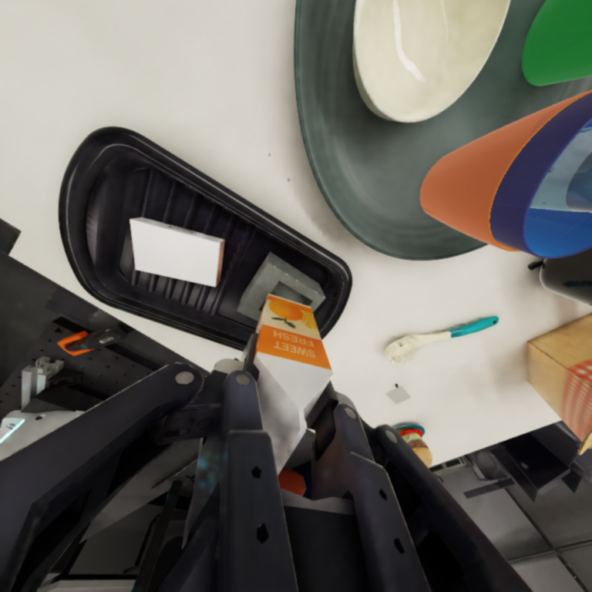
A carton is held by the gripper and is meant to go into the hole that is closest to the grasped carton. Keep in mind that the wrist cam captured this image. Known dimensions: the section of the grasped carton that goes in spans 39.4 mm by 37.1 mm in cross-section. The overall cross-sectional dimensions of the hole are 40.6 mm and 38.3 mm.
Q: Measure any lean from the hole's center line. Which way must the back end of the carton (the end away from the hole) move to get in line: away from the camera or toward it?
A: Away from the camera

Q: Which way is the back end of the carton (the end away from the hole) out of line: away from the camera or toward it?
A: Toward it

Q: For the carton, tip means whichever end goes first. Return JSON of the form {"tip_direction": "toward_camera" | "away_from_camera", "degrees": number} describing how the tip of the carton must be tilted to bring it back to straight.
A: {"tip_direction": "toward_camera", "degrees": 5}

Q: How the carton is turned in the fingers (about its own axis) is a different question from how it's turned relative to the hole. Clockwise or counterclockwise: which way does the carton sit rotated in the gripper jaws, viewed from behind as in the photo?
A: Counterclockwise

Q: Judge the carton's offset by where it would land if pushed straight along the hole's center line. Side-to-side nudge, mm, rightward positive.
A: 2.8 mm

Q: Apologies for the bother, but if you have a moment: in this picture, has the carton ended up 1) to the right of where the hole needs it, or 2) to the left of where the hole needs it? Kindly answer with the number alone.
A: 2

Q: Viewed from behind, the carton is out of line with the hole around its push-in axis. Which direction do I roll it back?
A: Clockwise

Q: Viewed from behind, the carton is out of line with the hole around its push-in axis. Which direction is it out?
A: Counterclockwise

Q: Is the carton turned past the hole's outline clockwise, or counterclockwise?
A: counterclockwise
